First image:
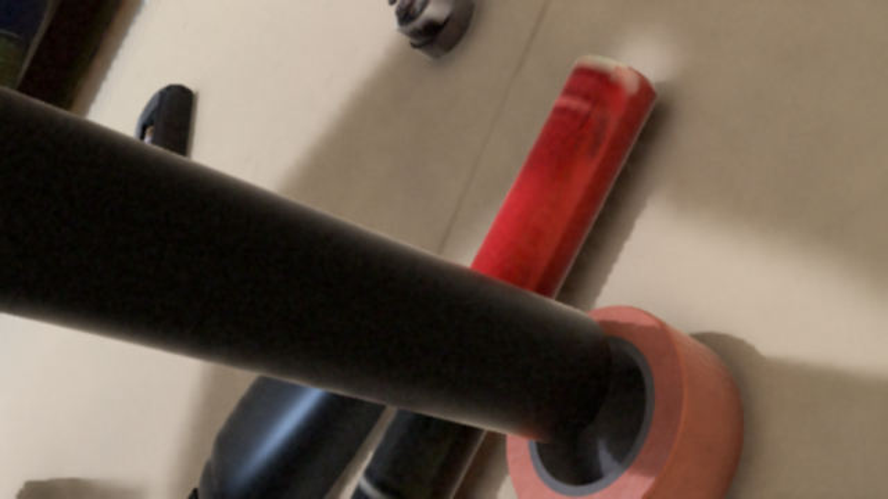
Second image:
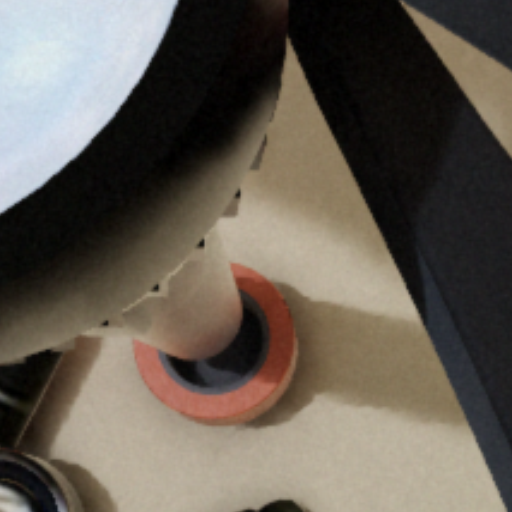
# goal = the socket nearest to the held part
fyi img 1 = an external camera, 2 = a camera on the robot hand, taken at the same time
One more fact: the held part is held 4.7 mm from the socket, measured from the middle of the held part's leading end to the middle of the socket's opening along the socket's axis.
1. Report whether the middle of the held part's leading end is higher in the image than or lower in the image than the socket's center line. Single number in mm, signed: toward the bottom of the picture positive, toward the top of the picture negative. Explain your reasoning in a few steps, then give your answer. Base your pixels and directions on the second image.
Leading end at [193, 312], socket at [212, 338]
Gap along the axis ≈ 4.7 mm
Pushed straight in, it lands at [196, 315]
Its miss has a component of 23.3 px toward the top of the picture
Scale that way ≈ 3.38 px/mm
Offset = 23.3 / 3.38 = 6.9 mm
Answer: -6.9
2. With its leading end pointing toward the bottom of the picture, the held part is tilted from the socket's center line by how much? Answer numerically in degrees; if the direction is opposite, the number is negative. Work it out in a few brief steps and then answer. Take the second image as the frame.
Leading end at [193, 312]
50 mm back along its center line: [178, 294]
If it were straight, that would be at [164, 265]
The difference has a component of 29.1 px toward the bottom of the picture
At about 4.05 px/mm, that's 29.1 / 4.05 = 7.2 mm
Its back end leans asin(7.2 / 50) = 8° that way, so its leading end points toward the top of the picture
Answer: -8
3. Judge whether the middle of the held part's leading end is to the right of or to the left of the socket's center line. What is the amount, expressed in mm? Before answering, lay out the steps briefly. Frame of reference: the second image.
Leading end at [193, 312], socket at [212, 338]
Gap along the axis ≈ 4.7 mm
Pushed straight in, it lands at [196, 315]
Its miss has a component of 16.6 px to the left
Scale that way ≈ 3.45 px/mm
Offset = 16.6 / 3.45 = 4.8 mm
Answer: Left, 4.8 mm
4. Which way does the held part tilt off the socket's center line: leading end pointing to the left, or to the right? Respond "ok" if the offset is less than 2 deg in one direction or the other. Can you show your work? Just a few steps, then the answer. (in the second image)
Leading end at [193, 312]
50 mm back along its center line: [178, 294]
If it were straight, that would be at [164, 265]
The difference has a component of 13.2 px to the right
At about 4.16 px/mm, that's 13.2 / 4.16 = 3.2 mm
Its back end leans asin(3.2 / 50) = 4° that way, so its leading end points to the left
Answer: Left
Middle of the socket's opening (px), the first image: [587, 413]
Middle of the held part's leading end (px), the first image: [558, 375]
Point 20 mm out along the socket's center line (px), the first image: [515, 379]
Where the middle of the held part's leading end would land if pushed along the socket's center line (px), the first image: [574, 383]
